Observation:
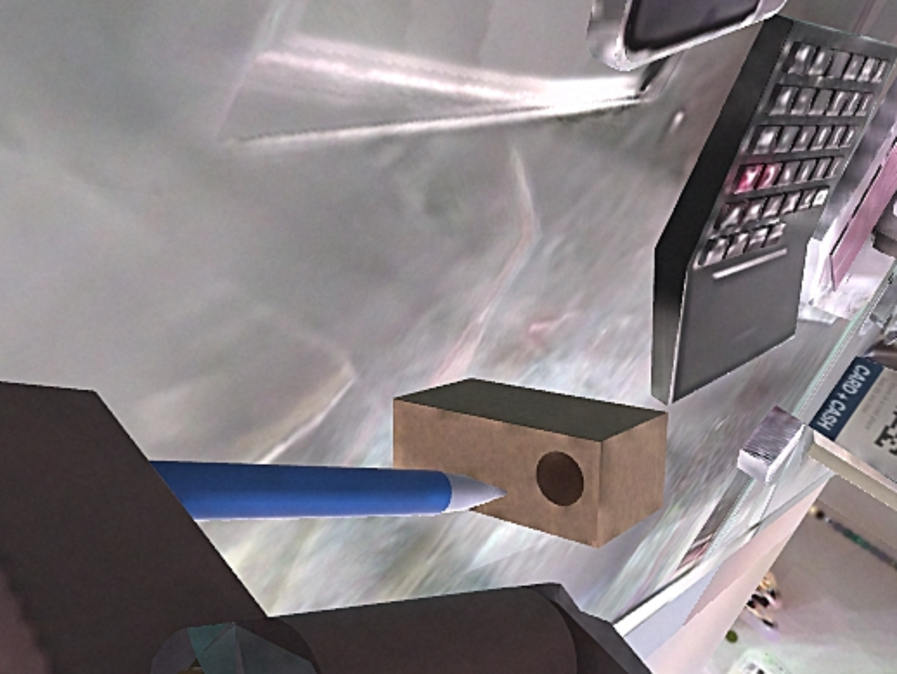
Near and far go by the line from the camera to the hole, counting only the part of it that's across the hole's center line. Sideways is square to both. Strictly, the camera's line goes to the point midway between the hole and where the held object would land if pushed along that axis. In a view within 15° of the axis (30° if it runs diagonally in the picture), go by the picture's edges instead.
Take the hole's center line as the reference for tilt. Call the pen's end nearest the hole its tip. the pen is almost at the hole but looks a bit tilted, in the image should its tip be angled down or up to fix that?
its tip should be angled up.

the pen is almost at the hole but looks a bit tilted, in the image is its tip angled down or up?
its tip is angled down.

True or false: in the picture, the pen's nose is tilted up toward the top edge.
False

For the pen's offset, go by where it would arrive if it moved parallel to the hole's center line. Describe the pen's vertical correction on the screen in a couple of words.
Move it down

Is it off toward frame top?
Yes

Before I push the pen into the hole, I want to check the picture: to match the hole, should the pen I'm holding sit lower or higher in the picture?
lower
